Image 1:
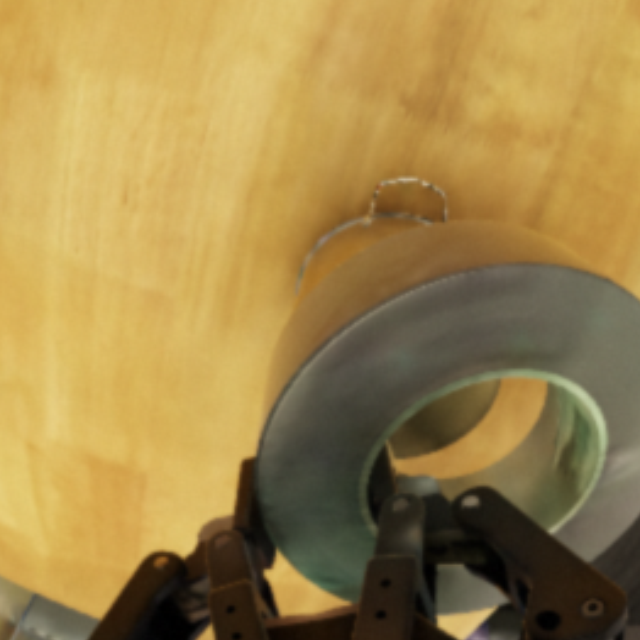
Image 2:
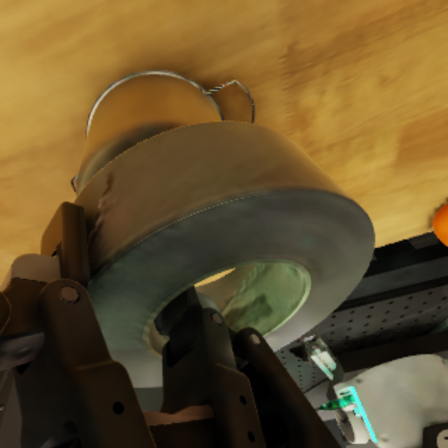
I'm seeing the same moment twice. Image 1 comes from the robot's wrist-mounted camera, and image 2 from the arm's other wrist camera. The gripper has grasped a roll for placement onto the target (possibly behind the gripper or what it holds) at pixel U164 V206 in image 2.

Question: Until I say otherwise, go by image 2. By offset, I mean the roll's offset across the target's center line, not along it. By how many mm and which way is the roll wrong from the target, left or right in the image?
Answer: 15.6 mm right

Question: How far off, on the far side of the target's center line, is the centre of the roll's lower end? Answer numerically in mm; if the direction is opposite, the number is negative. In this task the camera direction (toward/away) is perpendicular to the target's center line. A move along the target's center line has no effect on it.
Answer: 18.2

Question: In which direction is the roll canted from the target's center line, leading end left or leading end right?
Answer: Left

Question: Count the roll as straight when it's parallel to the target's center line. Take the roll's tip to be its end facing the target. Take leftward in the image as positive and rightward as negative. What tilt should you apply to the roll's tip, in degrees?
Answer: -10°

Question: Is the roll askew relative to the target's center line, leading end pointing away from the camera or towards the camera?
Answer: Towards
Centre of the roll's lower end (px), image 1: (454, 402)
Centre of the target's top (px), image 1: (390, 383)
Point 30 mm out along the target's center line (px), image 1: (390, 434)
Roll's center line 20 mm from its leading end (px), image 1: (467, 433)
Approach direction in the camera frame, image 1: [0.03, -0.38, 0.93]
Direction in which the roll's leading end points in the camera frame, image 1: [-0.09, -0.26, 0.96]
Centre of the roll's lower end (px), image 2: (199, 246)
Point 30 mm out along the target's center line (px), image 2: (168, 245)
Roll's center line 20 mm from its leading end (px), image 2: (211, 274)
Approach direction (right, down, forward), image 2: [-0.13, -0.72, 0.68]
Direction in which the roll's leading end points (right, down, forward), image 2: [-0.30, -0.71, 0.63]
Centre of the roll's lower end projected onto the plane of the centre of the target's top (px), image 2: (195, 227)
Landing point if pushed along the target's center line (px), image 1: (450, 377)

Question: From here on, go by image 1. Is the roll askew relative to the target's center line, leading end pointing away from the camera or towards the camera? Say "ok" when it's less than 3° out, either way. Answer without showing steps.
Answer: Away

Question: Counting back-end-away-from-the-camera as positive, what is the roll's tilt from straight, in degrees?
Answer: -6 degrees
